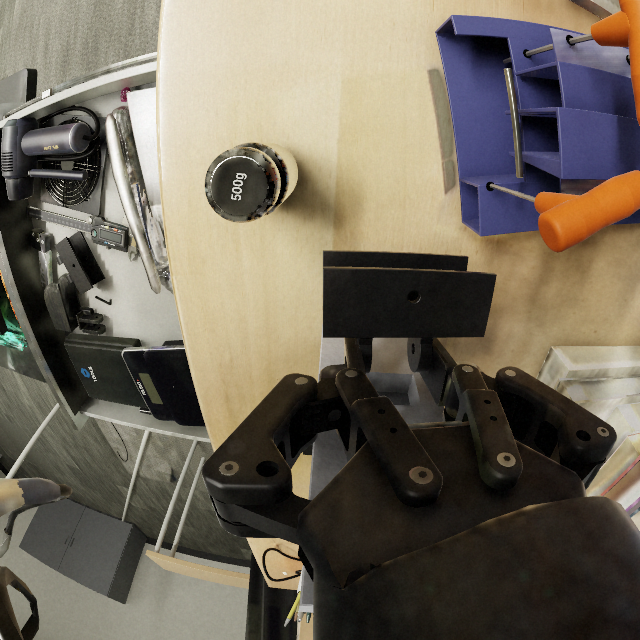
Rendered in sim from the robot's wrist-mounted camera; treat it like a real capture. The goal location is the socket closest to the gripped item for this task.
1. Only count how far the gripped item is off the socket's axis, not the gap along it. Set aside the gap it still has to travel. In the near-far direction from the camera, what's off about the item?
It's too far from the camera.
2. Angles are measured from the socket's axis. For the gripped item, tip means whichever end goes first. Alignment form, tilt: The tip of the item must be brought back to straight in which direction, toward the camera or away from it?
The tip must be brought back 5° away from the camera.
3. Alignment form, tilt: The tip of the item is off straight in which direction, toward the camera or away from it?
The tip is off straight by 5° toward the camera.
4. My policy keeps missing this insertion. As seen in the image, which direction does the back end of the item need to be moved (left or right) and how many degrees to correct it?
Right, 5 degrees
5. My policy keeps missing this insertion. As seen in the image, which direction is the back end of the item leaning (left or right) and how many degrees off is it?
Left, 5 degrees
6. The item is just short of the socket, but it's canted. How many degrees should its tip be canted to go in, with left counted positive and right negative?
+5°
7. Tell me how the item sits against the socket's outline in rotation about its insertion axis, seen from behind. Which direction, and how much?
Counterclockwise, 2 degrees
